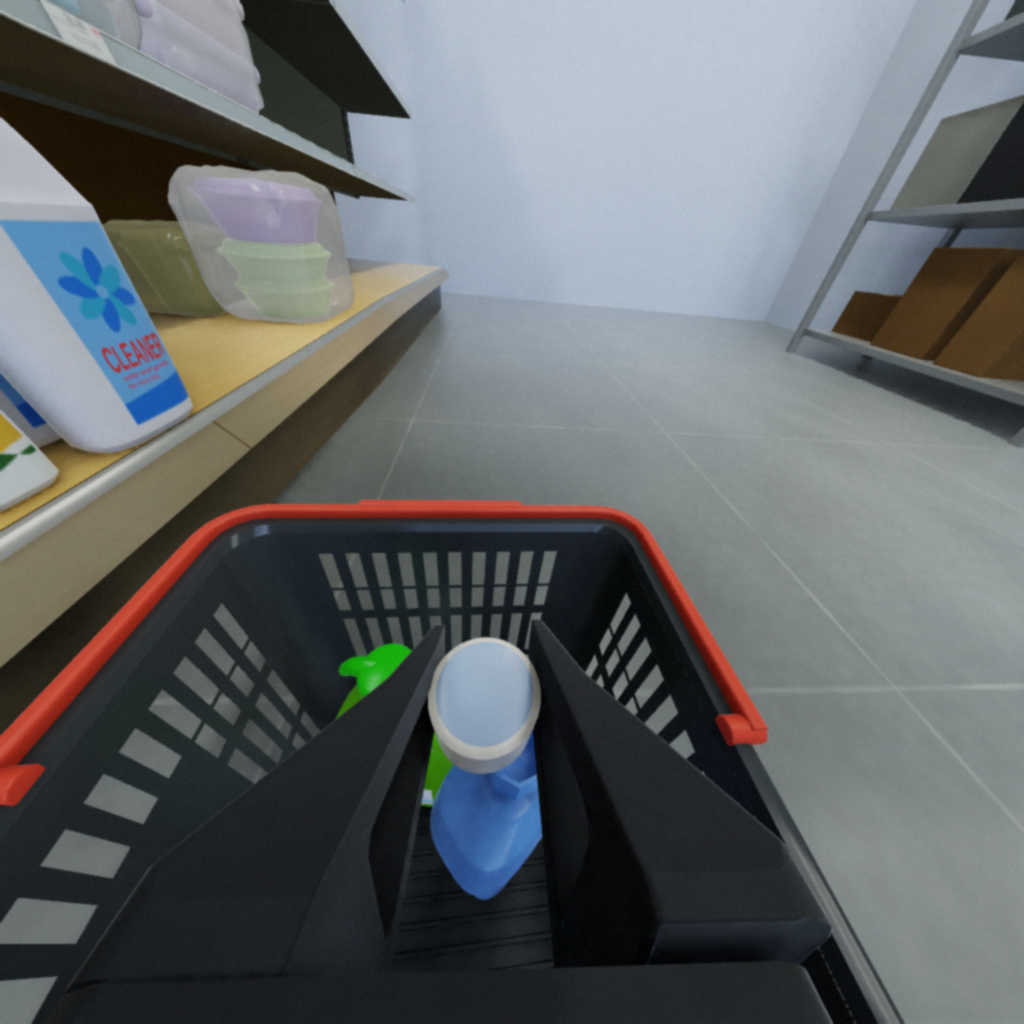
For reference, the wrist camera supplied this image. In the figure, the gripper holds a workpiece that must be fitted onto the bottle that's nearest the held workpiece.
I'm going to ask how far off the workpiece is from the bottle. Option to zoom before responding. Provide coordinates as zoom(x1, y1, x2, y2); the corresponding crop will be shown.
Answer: zoom(400, 630, 610, 840)
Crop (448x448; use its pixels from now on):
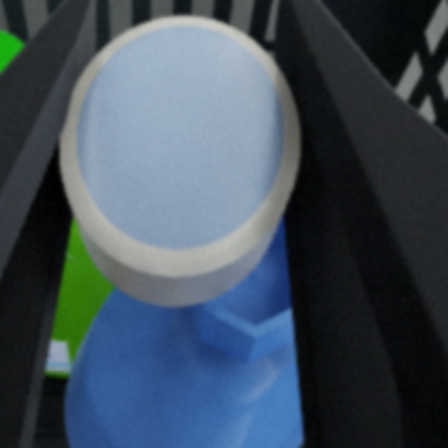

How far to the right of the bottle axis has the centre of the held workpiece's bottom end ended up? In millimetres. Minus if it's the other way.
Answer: -13.3

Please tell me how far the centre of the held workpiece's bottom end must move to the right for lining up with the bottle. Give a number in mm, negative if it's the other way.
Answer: 13.3

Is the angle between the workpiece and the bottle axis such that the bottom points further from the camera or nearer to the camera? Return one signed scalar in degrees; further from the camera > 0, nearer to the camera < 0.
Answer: 5

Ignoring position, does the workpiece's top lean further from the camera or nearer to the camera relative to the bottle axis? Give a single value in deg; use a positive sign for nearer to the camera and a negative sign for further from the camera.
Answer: 5

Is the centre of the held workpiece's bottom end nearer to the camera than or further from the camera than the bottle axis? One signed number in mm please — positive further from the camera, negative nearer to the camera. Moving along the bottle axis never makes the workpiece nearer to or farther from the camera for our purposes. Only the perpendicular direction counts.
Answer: -4.1

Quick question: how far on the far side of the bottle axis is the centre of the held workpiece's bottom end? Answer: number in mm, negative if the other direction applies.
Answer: -4.1

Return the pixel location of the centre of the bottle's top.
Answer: (254, 250)

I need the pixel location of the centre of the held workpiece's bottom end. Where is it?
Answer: (180, 179)

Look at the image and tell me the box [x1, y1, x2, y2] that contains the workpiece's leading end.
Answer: [74, 74, 282, 307]

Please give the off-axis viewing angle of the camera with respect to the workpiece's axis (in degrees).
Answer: 15°

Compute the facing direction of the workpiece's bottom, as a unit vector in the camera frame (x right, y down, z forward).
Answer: [-0.07, 0.72, 0.69]

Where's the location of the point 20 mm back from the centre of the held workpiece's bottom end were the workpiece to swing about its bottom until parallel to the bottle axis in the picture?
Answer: (183, 114)

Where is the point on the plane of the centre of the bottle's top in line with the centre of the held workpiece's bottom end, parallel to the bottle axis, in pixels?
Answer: (175, 261)

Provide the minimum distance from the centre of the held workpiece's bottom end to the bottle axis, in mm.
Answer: 13.9 mm
